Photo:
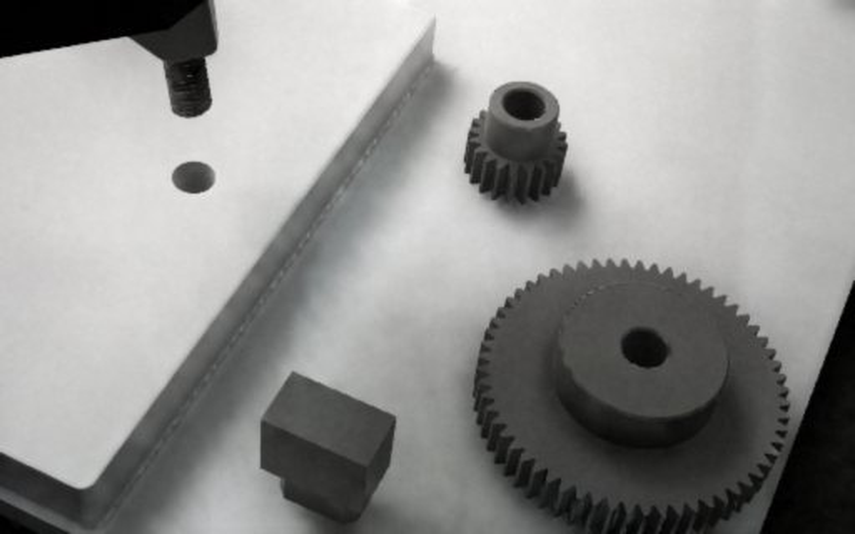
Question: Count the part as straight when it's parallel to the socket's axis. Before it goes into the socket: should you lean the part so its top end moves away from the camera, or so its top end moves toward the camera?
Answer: toward

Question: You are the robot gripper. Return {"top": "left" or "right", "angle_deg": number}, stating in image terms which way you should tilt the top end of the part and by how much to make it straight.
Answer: {"top": "right", "angle_deg": 6}

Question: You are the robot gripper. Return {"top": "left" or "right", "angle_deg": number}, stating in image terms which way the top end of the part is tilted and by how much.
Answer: {"top": "left", "angle_deg": 6}
